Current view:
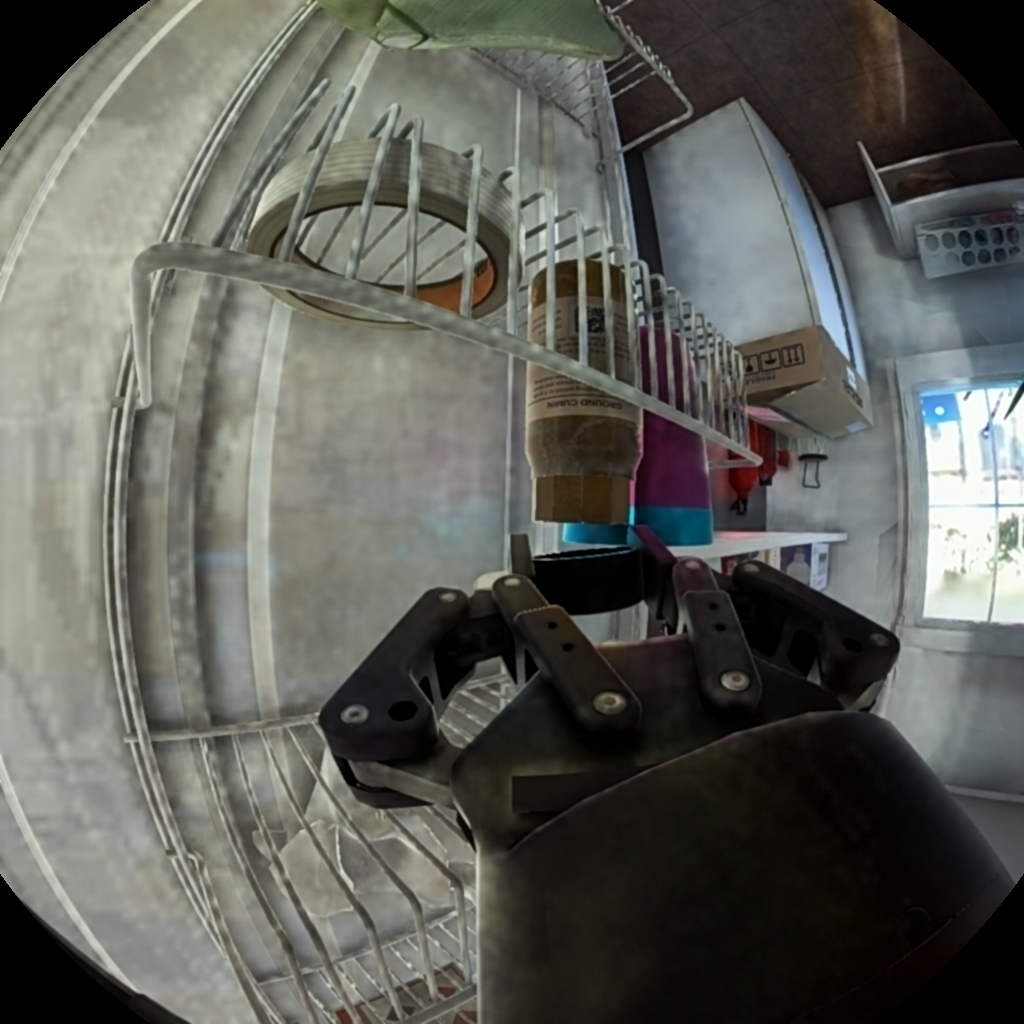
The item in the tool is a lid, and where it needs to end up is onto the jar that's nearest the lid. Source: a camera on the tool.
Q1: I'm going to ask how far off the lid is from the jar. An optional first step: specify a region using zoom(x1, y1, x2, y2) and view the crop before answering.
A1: zoom(490, 490, 680, 680)
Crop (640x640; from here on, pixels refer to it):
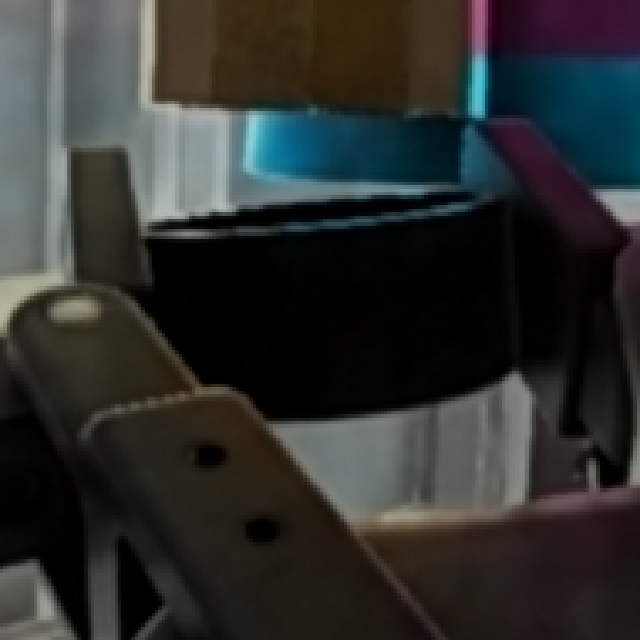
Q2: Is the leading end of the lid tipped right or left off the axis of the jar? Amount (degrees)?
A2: 7° left
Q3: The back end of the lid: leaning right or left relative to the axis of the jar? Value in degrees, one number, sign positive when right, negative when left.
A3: 7
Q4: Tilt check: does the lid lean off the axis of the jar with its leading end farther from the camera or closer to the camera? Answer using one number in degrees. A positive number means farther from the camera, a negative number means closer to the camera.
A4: 0
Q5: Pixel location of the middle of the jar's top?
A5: (313, 112)
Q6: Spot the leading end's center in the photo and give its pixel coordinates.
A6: (314, 211)
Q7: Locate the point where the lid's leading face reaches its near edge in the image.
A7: (314, 226)
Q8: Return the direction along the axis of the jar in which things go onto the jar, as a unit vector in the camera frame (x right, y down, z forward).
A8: [0.03, -1.00, 0.02]
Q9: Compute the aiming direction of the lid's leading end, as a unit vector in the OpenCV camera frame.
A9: [-0.09, -0.99, 0.04]
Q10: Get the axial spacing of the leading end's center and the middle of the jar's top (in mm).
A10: 11
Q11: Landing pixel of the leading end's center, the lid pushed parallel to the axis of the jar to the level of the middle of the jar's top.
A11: (318, 113)
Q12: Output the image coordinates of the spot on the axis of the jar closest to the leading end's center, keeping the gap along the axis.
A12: (310, 212)
